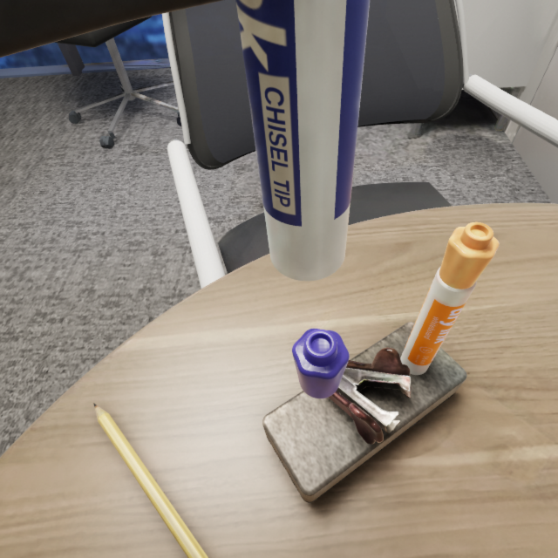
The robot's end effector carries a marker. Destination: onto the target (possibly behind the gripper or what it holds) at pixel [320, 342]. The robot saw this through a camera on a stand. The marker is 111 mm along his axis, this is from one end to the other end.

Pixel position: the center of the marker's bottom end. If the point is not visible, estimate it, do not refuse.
[307, 253]
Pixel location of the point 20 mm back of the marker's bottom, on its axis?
[306, 181]
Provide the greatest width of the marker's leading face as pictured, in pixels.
75
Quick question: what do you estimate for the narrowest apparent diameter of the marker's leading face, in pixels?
54
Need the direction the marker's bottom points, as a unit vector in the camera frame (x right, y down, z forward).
[0.07, 0.64, 0.77]
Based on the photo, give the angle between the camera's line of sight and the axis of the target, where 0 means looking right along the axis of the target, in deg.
29
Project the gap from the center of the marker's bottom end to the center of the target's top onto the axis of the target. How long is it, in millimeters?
43.2 mm
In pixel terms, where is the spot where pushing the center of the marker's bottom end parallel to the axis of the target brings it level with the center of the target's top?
[308, 342]
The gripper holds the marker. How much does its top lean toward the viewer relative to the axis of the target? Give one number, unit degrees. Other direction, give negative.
-1
